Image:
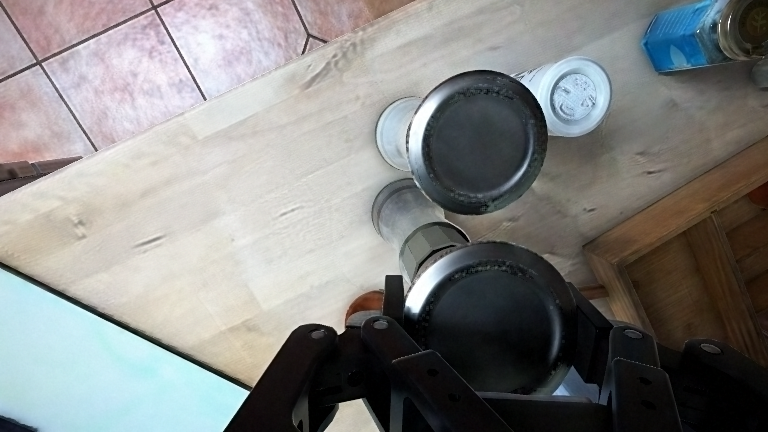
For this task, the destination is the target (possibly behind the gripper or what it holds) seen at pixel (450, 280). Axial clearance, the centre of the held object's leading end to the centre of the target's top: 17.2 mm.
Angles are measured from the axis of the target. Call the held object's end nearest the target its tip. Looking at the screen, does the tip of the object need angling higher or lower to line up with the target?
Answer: Higher

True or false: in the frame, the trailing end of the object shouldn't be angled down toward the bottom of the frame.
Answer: False

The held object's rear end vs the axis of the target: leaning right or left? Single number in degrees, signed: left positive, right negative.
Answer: 6

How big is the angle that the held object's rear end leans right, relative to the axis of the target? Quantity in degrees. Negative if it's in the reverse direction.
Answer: -6

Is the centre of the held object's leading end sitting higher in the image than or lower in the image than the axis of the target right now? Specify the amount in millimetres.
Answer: lower, 1 mm

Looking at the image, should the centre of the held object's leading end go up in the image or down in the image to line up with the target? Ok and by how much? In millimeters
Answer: up, 1 mm

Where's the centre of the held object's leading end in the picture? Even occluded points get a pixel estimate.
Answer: [459, 294]

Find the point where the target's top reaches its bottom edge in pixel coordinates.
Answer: [449, 316]

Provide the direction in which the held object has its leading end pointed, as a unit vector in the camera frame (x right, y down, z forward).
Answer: [0.01, -0.03, 1.00]

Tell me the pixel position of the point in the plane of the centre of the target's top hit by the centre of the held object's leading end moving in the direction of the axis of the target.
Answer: [451, 281]
